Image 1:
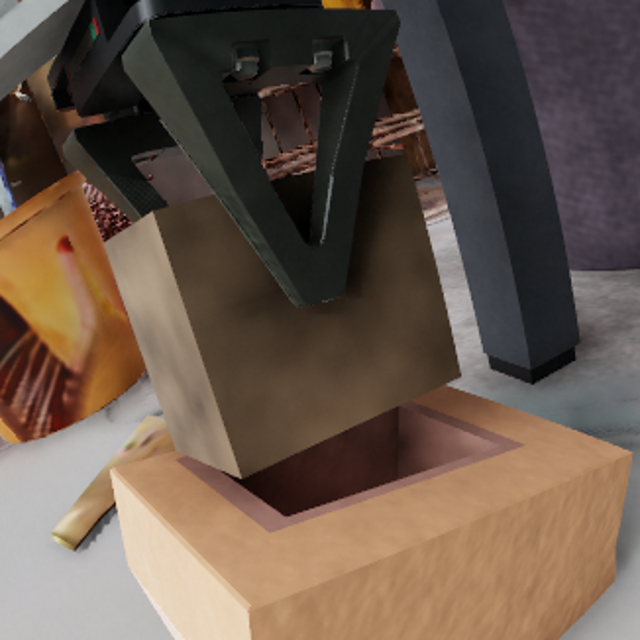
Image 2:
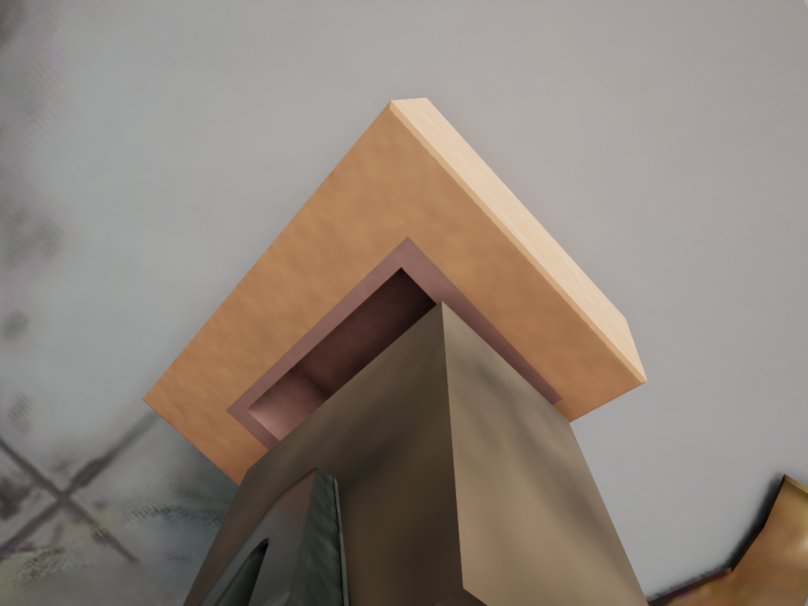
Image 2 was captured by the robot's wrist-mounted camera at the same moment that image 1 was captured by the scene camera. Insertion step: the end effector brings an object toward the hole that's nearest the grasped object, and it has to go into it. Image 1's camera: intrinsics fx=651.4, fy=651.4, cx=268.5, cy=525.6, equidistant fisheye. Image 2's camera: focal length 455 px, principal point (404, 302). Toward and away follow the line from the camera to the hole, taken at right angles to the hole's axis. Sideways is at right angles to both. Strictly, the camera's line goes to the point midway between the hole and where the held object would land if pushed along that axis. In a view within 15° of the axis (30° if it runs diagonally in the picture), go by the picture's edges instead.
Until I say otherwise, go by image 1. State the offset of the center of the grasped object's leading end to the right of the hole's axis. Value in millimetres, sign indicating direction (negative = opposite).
-11.2
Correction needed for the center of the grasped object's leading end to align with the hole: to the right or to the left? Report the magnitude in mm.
right, 11.2 mm
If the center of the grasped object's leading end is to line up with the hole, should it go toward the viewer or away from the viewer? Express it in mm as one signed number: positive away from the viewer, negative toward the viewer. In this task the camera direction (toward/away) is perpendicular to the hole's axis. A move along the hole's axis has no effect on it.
-6.2
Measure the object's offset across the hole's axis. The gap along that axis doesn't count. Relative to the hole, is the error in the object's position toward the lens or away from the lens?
Away from the lens
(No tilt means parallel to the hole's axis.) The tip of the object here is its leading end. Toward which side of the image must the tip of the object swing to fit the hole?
Left
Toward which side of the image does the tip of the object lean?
Right
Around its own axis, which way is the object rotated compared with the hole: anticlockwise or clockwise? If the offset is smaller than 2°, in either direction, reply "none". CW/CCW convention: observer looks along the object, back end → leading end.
none
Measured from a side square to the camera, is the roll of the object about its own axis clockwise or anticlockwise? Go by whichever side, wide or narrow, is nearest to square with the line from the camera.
anticlockwise
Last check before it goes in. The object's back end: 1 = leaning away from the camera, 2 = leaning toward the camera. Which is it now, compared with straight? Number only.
1
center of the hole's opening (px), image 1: (353, 450)
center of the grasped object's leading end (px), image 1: (316, 412)
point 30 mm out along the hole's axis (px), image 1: (351, 356)
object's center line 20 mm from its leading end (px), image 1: (299, 352)
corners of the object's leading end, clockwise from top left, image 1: (176, 451), (368, 368), (461, 377), (241, 479)
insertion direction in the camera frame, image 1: [0.07, 0.88, 0.47]
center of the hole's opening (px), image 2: (371, 405)
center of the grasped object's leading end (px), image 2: (399, 446)
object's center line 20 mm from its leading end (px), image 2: (395, 503)
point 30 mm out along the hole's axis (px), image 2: (331, 477)
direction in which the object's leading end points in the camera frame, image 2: [0.04, -0.42, 0.91]
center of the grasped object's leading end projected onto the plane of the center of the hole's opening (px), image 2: (409, 422)
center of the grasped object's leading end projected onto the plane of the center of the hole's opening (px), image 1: (318, 444)
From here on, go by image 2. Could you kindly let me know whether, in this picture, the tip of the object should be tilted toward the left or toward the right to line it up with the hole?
The tip should be tilted toward the right.
